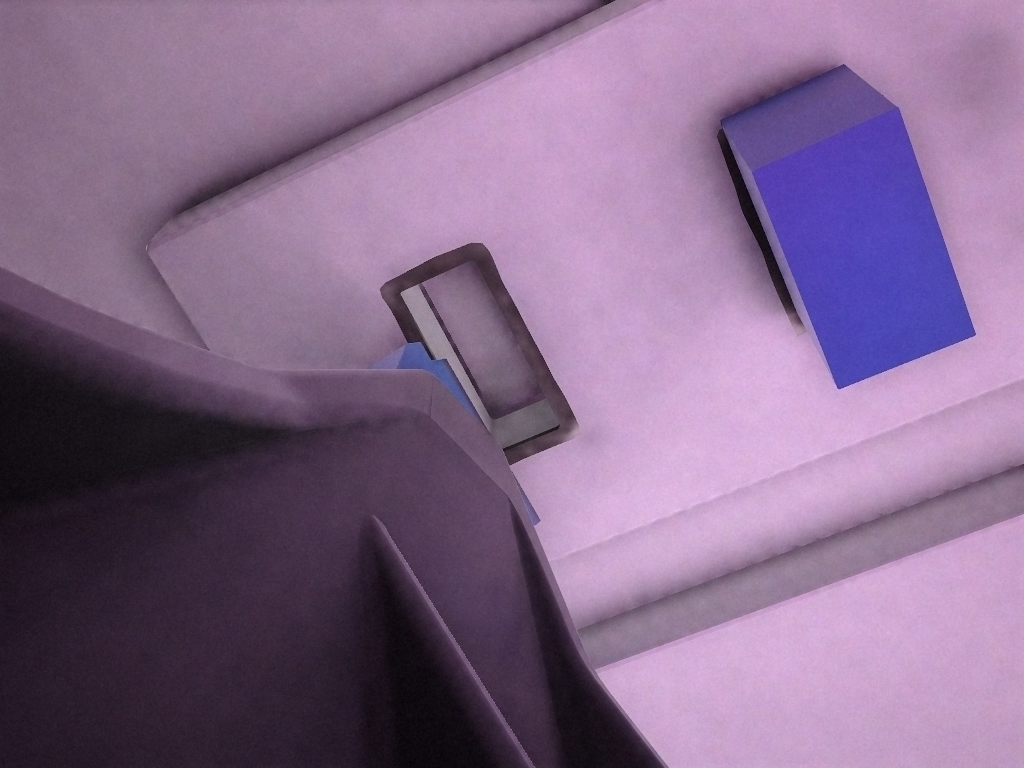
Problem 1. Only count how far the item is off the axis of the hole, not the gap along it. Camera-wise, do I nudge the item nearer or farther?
nearer

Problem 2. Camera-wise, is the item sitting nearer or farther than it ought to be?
farther

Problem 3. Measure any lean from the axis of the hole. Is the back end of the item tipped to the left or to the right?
left

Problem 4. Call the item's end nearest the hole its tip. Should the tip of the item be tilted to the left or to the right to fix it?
The tip should be tilted to the left.

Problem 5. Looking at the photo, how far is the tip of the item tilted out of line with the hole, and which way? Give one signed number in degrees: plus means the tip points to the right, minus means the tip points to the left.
17°

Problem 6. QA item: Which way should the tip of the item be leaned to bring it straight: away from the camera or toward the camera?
The tip should be leaned 19° toward the camera.

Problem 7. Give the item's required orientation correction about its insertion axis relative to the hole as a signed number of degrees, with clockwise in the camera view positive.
9°

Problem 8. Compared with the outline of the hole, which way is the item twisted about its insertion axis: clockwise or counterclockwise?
It's twisted counterclockwise.
